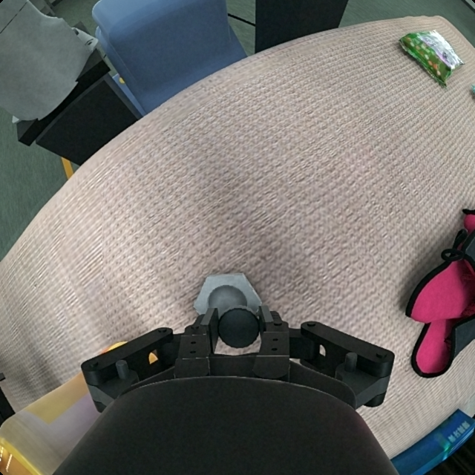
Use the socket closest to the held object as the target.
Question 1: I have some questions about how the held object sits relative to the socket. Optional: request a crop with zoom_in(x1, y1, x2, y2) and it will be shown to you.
zoom_in(150, 260, 270, 380)
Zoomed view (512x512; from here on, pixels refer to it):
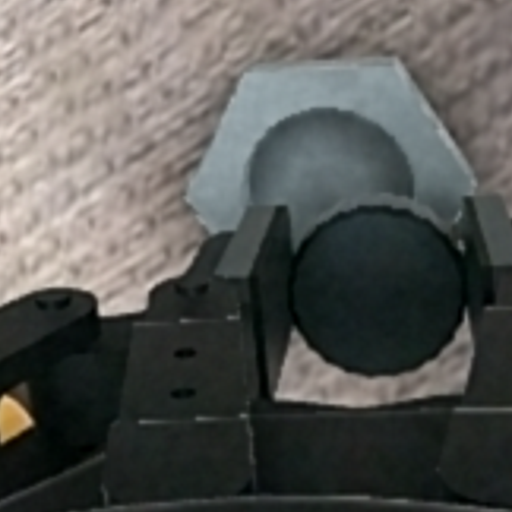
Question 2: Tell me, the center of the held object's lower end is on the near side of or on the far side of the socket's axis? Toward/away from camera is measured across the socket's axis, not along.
far side
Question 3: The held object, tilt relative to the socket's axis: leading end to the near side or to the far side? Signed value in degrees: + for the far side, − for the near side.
+7
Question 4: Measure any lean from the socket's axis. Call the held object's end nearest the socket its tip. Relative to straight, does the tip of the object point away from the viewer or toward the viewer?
away
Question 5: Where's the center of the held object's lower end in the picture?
[379, 276]
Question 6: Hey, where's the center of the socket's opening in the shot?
[327, 193]
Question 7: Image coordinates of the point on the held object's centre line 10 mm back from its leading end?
[378, 288]
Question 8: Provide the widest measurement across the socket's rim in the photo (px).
176 px
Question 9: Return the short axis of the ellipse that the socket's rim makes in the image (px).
167 px
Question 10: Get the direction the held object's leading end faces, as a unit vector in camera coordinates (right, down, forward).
[0.03, 0.17, 0.99]
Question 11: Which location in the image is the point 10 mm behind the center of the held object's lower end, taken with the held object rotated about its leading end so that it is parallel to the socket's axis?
[377, 295]
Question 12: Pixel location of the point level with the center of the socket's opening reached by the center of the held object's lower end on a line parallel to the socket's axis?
[382, 249]
